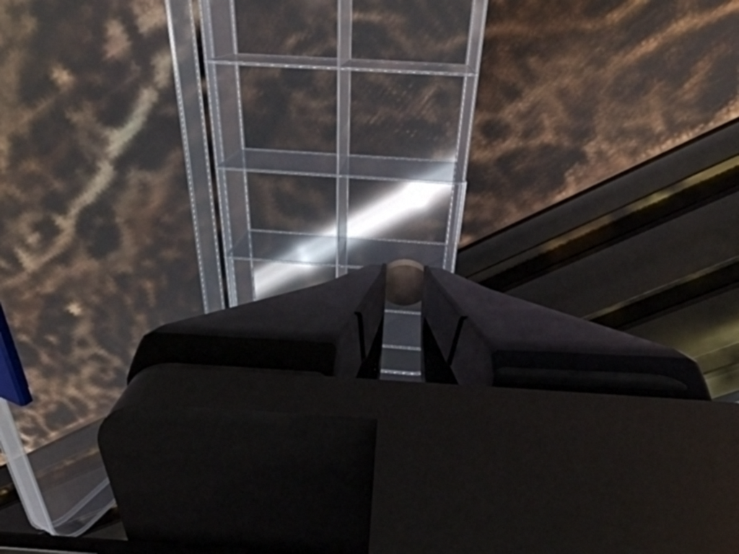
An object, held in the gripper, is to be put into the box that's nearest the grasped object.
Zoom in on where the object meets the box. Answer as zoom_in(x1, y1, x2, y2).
zoom_in(290, 140, 520, 370)
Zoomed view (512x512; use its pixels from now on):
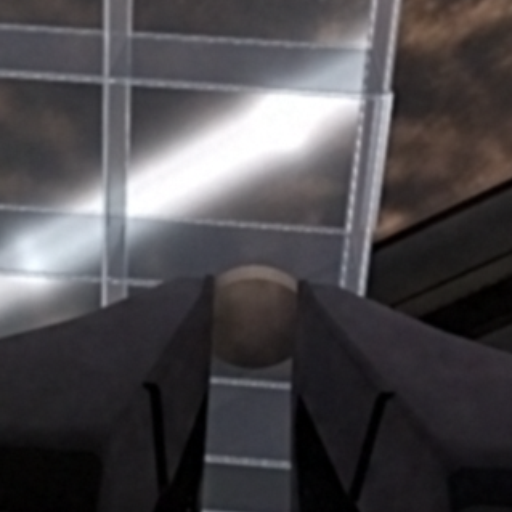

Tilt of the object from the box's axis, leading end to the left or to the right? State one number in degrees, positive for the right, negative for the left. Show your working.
Leading end at [253, 305]
10 mm back along its center line: [255, 361]
If it were straight, that would be at [250, 350]
The difference has a component of 5.8 px to the right
At about 9.77 px/mm, that's 5.8 / 9.77 = 0.6 mm
Its back end leans asin(0.6 / 10) = 3° that way, so its leading end points to the left
Answer: -3

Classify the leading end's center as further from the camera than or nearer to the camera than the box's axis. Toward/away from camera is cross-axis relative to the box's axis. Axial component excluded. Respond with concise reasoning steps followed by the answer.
Leading end at [253, 305], box at [237, 192]
Gap along the axis ≈ 11.2 mm
Pushed straight in, it lands at [257, 261]
Its miss has a component of 66.8 px further from the camera
Scale that way ≈ 7.85 px/mm
Offset = 66.8 / 7.85 = 8.5 mm
Answer: Further

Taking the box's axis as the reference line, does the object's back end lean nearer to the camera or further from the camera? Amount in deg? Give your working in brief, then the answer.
If it were straight, the object would be seen about 28° from end-on
It's seen about 35° from end-on
Its back end leans 35 - 28 = 7° further from the camera, so its leading end points nearer to the camera
Answer: 7° further
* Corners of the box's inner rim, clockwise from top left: [108, 83], [380, 100], [357, 294], [107, 276]
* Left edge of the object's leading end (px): [199, 302]
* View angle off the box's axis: 22°
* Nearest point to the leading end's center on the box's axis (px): [232, 232]
